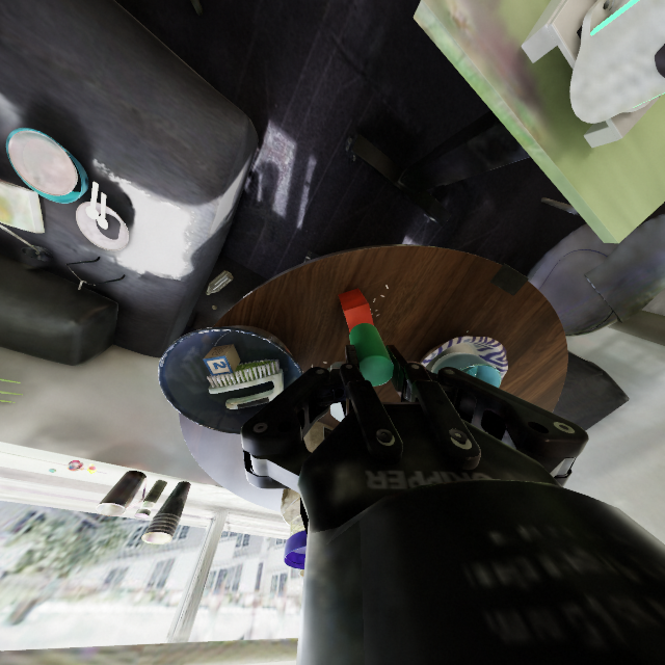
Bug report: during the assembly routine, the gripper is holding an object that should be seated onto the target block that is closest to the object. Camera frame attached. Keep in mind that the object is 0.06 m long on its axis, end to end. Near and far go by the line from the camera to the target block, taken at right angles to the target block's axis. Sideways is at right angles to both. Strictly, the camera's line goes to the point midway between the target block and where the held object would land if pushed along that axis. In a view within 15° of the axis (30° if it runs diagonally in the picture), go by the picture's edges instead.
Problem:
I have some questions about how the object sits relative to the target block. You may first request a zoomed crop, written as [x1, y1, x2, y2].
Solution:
[310, 270, 440, 400]
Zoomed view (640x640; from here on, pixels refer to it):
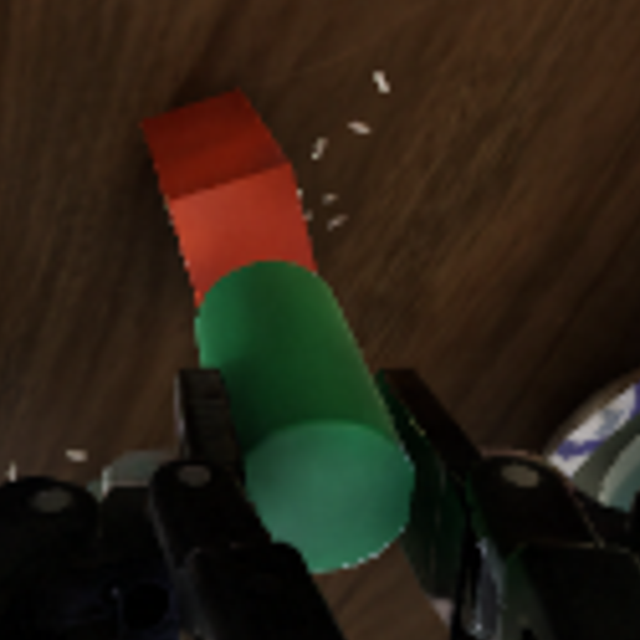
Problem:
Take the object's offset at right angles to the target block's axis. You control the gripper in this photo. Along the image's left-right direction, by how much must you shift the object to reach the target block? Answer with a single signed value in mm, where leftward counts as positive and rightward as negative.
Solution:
-3 mm
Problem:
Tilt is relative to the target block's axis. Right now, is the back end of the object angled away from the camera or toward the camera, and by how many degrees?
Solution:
Toward the camera, 3 degrees
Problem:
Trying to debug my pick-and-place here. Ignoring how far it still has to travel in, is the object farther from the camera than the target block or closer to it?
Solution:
Farther
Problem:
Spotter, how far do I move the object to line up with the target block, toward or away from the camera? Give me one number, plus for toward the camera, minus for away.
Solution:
+5 mm
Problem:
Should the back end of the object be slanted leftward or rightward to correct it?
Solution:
It should be slanted rightward.
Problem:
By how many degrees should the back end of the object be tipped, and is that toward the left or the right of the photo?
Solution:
3°, toward the right.
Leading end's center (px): [266, 322]
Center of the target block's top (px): [244, 238]
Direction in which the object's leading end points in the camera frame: [0.00, -0.45, 0.89]
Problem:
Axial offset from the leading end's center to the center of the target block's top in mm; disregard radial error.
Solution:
Hard to tell at this size: roughly 18 to 41 mm. A closer look would settle it.
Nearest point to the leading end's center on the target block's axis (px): [271, 296]
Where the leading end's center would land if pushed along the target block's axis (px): [240, 262]
